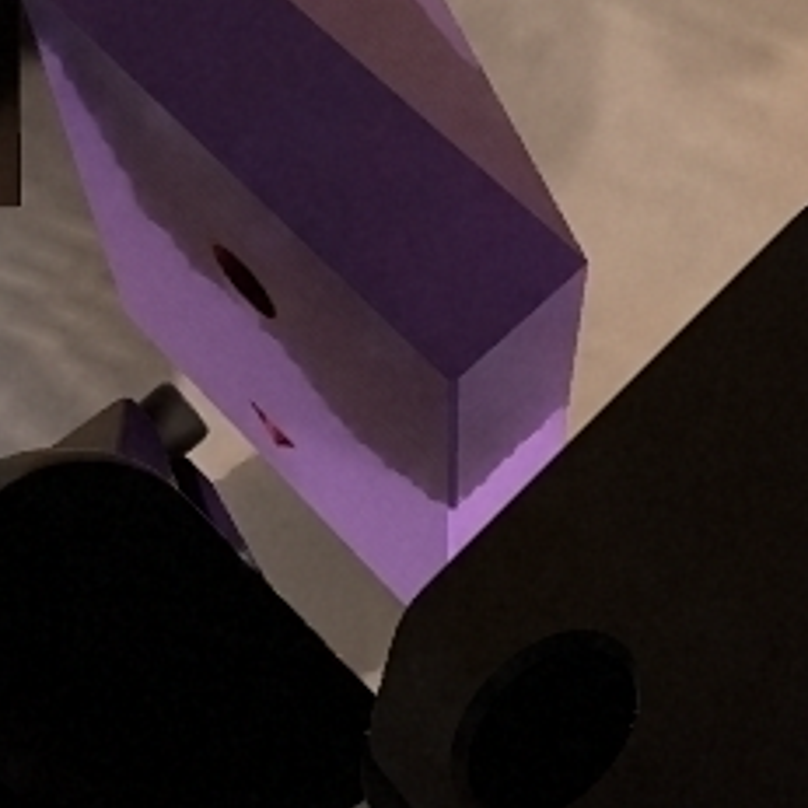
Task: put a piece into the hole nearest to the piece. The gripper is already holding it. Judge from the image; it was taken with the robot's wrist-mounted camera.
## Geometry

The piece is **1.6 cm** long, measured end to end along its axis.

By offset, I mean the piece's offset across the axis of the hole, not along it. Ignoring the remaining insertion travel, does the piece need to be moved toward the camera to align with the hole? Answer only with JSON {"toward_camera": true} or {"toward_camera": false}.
{"toward_camera": false}
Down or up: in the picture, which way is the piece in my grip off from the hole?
down
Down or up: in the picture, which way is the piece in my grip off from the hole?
down
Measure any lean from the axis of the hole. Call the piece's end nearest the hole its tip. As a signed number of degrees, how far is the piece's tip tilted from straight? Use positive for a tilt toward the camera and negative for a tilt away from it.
+12°
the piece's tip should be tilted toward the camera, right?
no
